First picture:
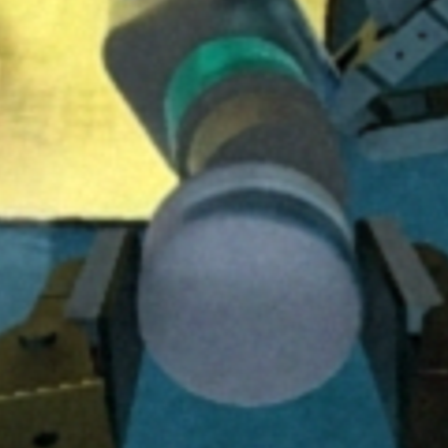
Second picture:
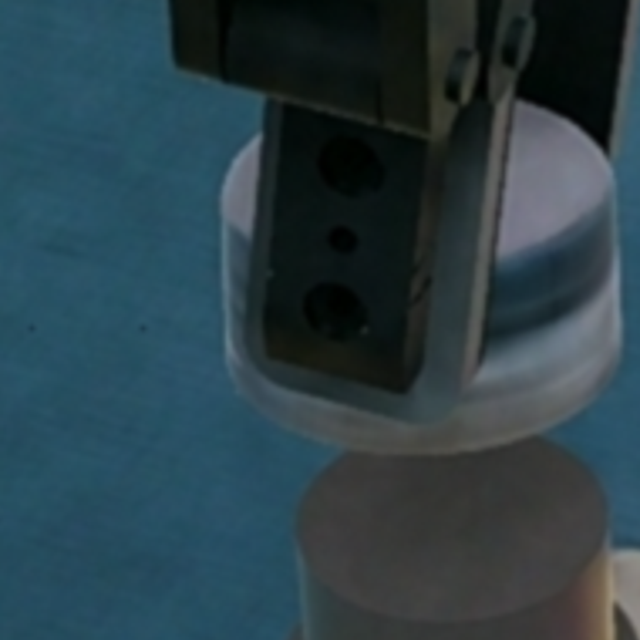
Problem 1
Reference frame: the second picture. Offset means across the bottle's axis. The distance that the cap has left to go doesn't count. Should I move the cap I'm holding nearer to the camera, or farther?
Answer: I should move it nearer.
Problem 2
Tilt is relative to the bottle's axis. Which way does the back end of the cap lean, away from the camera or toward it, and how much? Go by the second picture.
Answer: Away from the camera, 6 degrees.
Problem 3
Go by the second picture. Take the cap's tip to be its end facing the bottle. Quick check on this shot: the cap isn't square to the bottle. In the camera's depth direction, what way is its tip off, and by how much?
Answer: Toward the camera, 6°
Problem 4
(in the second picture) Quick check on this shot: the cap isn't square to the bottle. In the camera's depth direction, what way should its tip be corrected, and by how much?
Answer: Away from the camera, 6°
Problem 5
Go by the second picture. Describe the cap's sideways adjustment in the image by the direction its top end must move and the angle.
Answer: Left, 2°
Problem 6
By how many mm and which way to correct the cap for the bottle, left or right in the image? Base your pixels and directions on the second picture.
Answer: 2 mm right
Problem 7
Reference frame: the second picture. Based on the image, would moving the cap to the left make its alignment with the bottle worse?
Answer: Yes
